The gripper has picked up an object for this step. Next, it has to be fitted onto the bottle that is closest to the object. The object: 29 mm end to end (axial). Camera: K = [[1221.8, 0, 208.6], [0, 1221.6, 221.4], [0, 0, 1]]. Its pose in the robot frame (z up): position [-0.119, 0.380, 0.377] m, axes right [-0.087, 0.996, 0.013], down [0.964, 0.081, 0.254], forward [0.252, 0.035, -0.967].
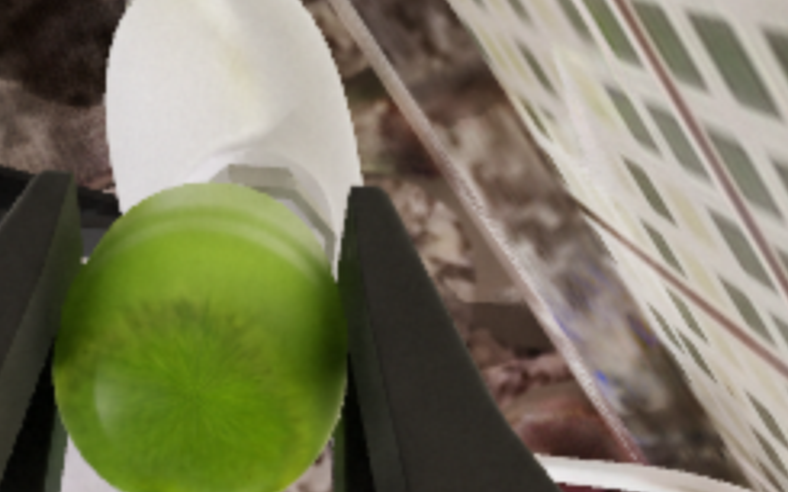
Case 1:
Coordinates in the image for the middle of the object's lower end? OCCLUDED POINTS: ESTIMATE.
(209, 307)
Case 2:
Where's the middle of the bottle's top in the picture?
(257, 261)
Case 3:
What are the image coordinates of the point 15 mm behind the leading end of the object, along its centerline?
(203, 348)
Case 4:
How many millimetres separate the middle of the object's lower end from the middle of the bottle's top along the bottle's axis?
30 mm
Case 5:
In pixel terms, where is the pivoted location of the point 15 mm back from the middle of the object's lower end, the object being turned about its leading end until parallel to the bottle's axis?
(212, 360)
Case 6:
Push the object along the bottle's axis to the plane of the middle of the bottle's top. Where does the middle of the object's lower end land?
(206, 230)
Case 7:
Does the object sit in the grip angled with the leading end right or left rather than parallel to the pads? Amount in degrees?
0 deg
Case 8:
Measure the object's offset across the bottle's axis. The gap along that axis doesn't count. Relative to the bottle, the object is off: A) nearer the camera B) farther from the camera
A
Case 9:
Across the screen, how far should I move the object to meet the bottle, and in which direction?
6 mm to the right
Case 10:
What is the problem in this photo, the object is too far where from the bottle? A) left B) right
A
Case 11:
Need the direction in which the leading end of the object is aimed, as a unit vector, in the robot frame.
[0.07, 0.06, -1.00]
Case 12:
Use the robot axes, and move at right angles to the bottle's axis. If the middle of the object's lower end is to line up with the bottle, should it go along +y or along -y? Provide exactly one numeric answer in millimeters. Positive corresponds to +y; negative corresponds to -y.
7
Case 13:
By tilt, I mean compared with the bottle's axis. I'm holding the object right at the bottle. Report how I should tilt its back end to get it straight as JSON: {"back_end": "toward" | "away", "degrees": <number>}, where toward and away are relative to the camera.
{"back_end": "away", "degrees": 5}
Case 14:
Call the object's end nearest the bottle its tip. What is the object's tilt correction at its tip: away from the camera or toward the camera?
The tip needs 5° toward the camera.
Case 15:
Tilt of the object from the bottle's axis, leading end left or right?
right
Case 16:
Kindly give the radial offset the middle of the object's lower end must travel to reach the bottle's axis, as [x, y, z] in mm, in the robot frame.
[3.6, 6.8, 0.0]
